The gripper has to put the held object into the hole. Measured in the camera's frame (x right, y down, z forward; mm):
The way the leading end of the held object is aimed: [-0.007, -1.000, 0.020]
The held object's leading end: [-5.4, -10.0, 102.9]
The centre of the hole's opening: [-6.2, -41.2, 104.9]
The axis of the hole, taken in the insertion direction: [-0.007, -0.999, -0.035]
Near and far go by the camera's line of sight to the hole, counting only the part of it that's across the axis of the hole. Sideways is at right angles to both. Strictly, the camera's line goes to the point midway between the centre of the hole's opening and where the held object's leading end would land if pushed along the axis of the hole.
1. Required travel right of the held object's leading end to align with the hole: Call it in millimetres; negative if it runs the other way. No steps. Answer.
0
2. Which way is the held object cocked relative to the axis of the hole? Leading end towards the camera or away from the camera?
Away
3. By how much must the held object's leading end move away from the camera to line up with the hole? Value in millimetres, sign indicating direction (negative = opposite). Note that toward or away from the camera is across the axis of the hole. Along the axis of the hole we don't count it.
3
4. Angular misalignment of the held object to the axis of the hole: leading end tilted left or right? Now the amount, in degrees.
0°
